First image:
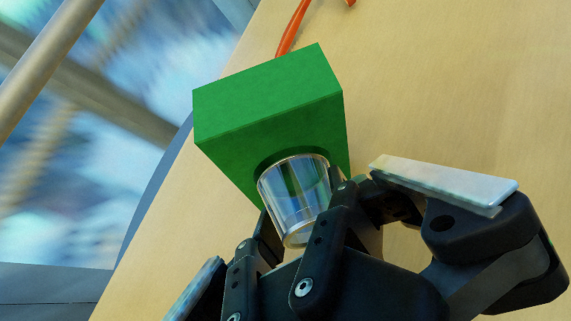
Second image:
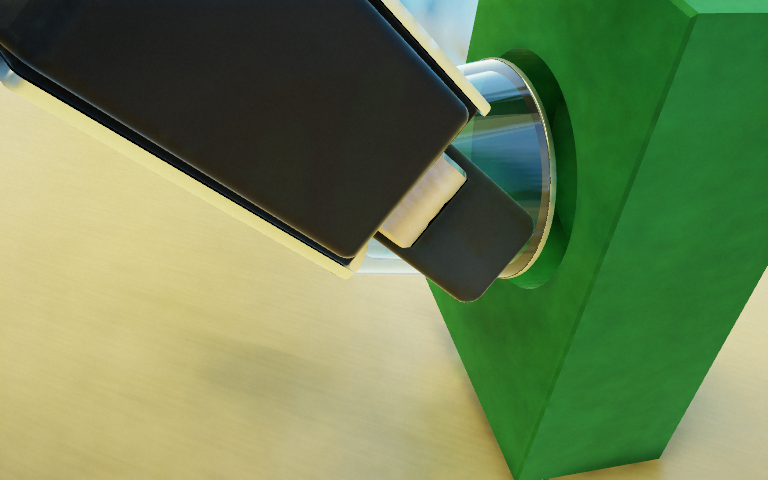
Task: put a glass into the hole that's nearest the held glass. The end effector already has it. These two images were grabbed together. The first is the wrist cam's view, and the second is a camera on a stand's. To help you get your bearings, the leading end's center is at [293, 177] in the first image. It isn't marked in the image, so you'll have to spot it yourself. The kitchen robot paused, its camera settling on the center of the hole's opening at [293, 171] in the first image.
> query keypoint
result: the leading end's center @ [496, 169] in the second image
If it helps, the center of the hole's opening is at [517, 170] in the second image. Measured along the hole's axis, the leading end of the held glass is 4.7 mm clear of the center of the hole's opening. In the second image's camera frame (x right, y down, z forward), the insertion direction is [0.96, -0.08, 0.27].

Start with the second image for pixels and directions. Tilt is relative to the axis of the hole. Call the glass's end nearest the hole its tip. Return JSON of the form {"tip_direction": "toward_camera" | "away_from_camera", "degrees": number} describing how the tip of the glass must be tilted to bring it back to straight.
{"tip_direction": "toward_camera", "degrees": 5}
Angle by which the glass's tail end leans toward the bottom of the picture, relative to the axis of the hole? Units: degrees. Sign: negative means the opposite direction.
1
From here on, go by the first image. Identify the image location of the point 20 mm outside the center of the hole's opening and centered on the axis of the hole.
[301, 198]
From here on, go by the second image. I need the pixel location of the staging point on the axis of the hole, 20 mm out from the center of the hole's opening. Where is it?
[433, 175]
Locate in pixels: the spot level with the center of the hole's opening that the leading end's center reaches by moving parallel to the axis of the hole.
[515, 168]
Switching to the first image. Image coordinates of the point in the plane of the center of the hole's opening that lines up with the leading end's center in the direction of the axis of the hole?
[292, 171]
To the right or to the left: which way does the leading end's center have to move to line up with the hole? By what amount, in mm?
1 mm right
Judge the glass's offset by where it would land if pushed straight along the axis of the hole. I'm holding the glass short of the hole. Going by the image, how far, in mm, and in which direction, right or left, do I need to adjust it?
1 mm, right
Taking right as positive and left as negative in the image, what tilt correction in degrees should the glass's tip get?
5°
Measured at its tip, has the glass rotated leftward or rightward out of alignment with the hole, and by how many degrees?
Leftward, 5°
